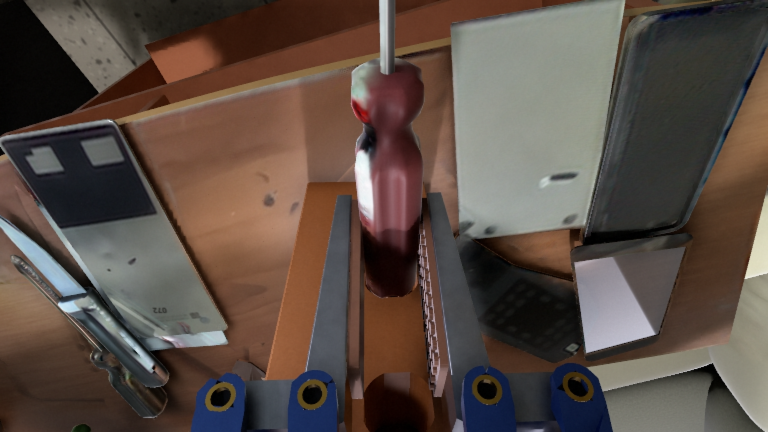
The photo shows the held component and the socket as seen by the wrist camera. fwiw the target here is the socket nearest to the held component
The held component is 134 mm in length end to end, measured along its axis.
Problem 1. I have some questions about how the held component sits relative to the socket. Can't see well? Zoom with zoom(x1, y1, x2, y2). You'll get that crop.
zoom(260, 42, 650, 432)
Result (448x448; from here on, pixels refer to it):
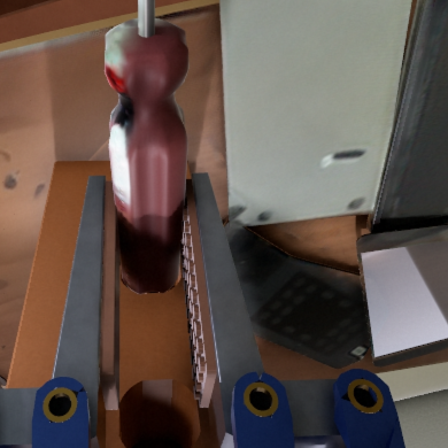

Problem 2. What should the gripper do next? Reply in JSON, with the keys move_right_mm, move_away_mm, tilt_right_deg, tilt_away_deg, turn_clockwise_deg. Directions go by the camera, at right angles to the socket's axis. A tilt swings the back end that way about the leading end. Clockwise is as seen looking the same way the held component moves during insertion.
{"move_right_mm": 0.2, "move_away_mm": 12.2, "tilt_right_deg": 1, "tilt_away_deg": 12, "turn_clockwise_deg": 0}

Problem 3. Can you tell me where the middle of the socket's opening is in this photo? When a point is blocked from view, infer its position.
(151, 269)

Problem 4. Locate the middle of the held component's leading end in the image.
(150, 271)

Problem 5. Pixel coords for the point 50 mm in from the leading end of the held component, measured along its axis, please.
(149, 156)

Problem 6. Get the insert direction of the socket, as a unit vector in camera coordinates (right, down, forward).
[0.00, 0.80, 0.60]

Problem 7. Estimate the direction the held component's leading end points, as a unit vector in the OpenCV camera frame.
[0.02, 0.66, 0.75]

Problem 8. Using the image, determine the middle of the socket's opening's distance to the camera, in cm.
17.4 cm

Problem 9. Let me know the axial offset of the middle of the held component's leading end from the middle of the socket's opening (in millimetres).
11 mm

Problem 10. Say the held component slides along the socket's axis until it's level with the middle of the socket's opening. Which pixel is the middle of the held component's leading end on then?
(150, 295)

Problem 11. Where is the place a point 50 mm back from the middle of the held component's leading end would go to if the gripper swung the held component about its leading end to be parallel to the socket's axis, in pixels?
(152, 132)
